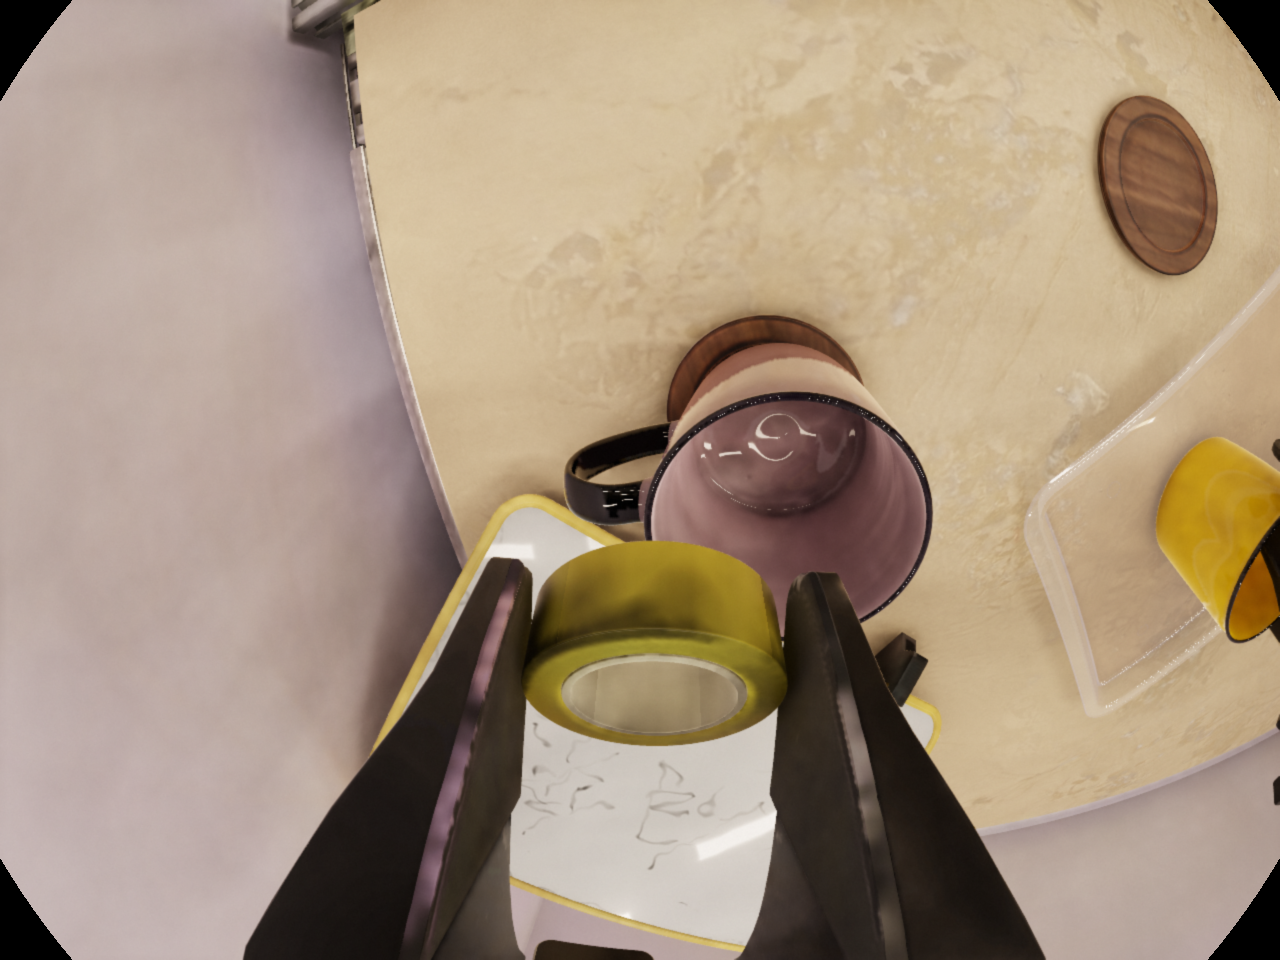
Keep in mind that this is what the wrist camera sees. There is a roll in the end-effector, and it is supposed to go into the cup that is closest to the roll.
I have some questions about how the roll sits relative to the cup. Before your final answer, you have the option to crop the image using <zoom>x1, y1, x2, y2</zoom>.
<zoom>390, 90, 1100, 800</zoom>
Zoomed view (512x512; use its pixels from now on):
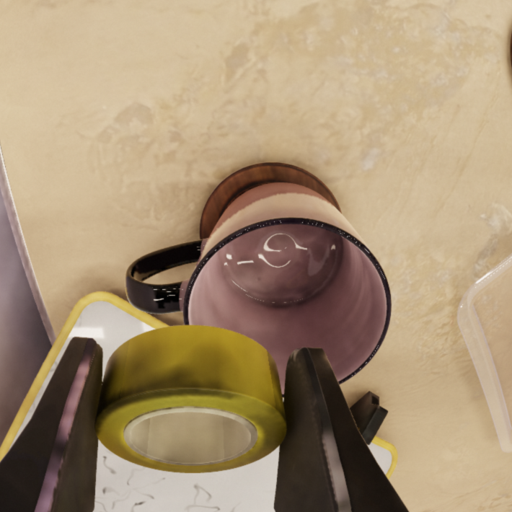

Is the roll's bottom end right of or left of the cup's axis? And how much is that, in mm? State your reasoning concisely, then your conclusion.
Leading end at [191, 383], cup at [288, 321]
Gap along the axis ≈ 58.2 mm
Pushed straight in, it lands at [216, 285]
Its miss has a component of 74.4 px left
Scale that way ≈ 2.43 px/mm
Offset = 74.4 / 2.43 = 30.6 mm
So: 30.6 mm left

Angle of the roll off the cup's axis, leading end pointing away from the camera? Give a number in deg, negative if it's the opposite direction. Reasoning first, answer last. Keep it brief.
Leading end at [191, 383]
10 mm back along its center line: [190, 414]
If it were straight, that would be at [184, 409]
The difference has a component of 5.8 px farther from the camera
At about 2.63 px/mm, that's 5.8 / 2.63 = 2.2 mm
Its rear end leans asin(2.2 / 10) = 13° that way, so its leading end points closer to the camera
So: -13

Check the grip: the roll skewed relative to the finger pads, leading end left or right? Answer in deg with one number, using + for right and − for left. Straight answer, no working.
0

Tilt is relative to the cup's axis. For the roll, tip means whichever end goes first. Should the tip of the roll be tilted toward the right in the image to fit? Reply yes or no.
yes

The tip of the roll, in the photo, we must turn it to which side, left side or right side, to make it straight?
right

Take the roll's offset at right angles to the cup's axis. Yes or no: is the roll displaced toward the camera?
Yes

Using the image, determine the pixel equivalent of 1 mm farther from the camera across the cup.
2.0

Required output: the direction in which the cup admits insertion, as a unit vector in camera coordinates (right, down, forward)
[0.20, -0.45, 0.87]

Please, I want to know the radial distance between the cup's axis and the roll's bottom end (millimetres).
34.3

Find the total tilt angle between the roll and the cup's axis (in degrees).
15
